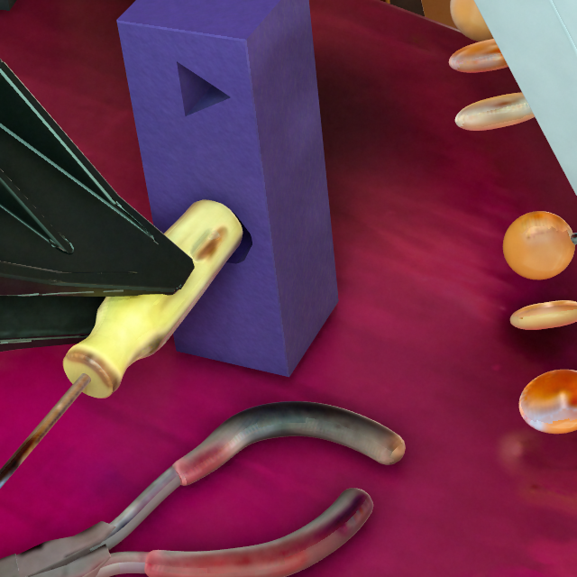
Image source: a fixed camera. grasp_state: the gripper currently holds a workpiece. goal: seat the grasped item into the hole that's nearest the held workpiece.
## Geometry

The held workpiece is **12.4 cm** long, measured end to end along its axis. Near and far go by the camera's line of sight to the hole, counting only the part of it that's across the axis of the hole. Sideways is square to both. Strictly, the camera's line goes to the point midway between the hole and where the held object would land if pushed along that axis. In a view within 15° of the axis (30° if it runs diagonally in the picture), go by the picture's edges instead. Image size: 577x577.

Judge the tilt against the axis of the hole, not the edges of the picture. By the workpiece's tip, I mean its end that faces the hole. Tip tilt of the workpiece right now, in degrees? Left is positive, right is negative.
-2°
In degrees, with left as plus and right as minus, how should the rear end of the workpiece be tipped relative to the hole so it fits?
-2°
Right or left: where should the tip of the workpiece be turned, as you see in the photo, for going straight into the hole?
left
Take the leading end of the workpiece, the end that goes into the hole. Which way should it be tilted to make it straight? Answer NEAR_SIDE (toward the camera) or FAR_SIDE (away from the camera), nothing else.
FAR_SIDE
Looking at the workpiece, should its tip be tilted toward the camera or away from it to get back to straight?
away
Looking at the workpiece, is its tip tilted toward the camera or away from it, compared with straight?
toward
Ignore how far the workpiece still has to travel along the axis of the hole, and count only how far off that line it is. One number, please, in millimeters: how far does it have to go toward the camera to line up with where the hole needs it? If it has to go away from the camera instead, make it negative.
-5.4 mm
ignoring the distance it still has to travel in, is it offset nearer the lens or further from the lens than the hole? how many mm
nearer the lens, 5.4 mm
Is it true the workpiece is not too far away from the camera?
Yes
